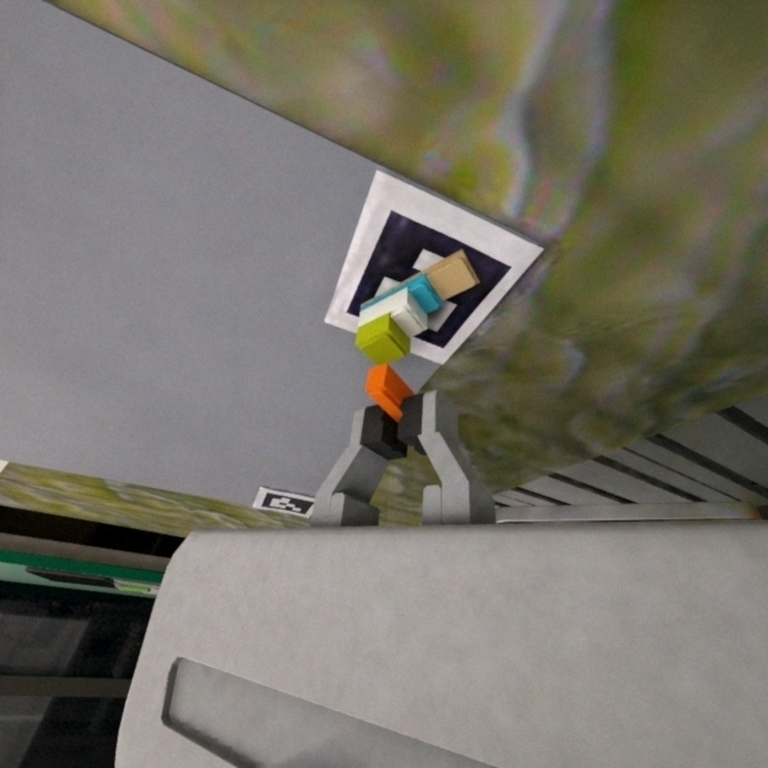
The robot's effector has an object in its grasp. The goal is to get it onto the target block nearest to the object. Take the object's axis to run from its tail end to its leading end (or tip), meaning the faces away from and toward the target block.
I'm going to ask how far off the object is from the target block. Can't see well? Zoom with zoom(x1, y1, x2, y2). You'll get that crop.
zoom(330, 310, 460, 440)
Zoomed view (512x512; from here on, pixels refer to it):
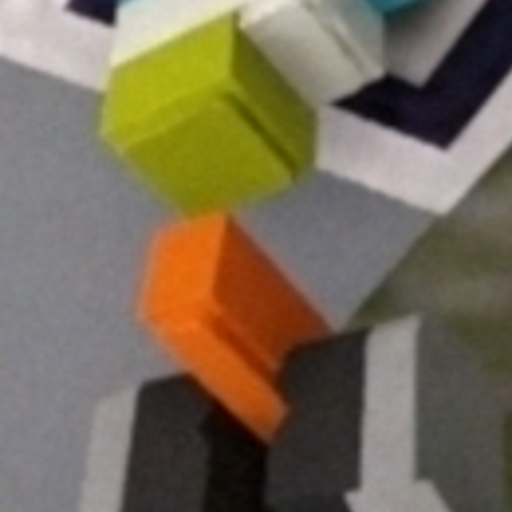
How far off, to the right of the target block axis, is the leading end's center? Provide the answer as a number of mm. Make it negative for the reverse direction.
+8.2
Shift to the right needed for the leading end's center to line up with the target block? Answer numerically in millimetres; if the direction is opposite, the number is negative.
-8.2
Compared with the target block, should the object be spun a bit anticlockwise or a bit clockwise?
anticlockwise
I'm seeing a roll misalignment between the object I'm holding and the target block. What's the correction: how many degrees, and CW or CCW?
2° CCW
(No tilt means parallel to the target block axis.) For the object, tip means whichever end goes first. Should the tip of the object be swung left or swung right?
It should be swung left.
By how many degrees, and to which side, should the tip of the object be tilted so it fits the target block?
5° to the left
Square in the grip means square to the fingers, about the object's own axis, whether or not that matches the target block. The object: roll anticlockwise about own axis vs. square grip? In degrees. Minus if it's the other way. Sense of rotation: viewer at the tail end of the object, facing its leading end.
0
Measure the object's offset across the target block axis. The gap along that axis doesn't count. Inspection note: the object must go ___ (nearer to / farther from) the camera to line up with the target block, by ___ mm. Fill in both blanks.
Nearer to, 7.4 mm
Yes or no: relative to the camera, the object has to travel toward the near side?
Yes
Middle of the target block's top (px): [207, 167]
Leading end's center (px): [281, 316]
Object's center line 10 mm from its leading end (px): [268, 402]
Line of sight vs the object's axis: 55°
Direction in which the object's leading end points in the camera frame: [0.15, -0.80, 0.59]
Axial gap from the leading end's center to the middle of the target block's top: 12.4 mm
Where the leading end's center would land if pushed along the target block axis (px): [285, 220]
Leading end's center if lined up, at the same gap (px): [199, 263]
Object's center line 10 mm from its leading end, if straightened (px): [277, 401]
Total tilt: 5°
